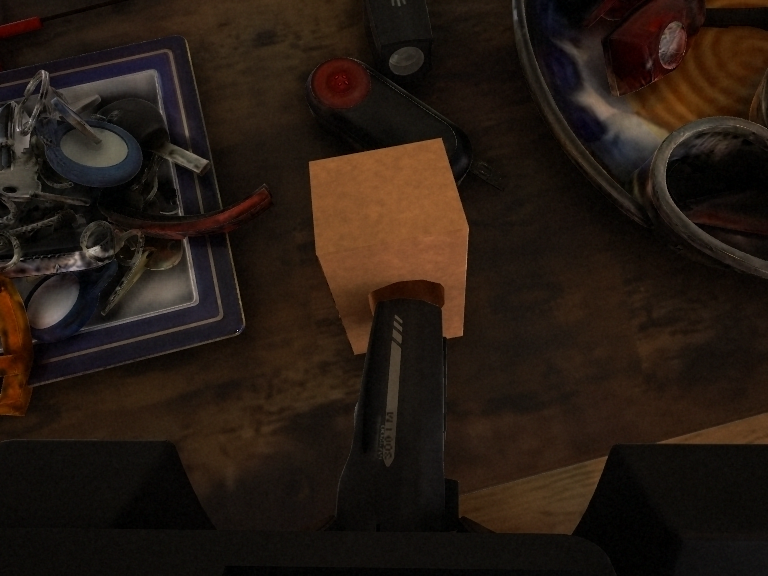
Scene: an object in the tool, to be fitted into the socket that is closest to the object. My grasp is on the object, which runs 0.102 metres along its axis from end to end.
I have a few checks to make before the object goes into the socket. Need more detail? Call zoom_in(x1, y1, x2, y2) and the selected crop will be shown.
zoom_in(270, 210, 610, 550)
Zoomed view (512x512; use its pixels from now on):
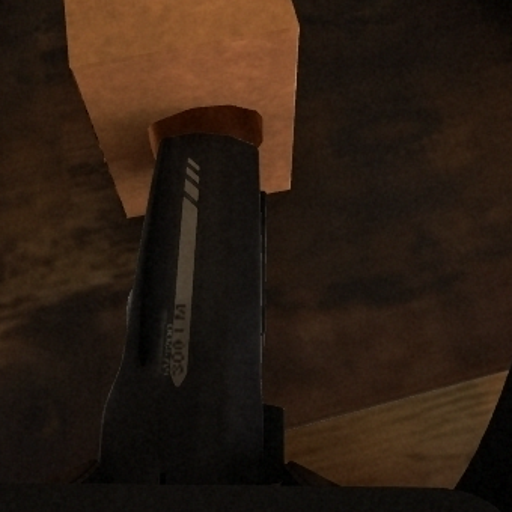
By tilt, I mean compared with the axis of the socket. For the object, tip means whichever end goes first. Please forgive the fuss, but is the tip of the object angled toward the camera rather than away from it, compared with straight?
Yes
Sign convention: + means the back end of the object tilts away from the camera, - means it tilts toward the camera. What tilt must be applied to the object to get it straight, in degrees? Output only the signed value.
-3
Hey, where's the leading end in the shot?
(208, 153)
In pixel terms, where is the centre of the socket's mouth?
(203, 139)
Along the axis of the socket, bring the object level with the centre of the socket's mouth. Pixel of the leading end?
(205, 137)
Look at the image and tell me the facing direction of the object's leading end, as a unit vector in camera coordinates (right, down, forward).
[0.08, -0.87, 0.49]
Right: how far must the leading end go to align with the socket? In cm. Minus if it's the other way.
-0.05
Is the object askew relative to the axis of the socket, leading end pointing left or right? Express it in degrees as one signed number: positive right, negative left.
13
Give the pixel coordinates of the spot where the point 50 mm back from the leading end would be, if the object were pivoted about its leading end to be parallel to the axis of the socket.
(245, 350)
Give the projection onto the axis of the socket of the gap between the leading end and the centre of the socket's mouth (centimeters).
0.48 cm
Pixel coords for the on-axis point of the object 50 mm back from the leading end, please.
(196, 355)
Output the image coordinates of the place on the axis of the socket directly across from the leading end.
(206, 155)
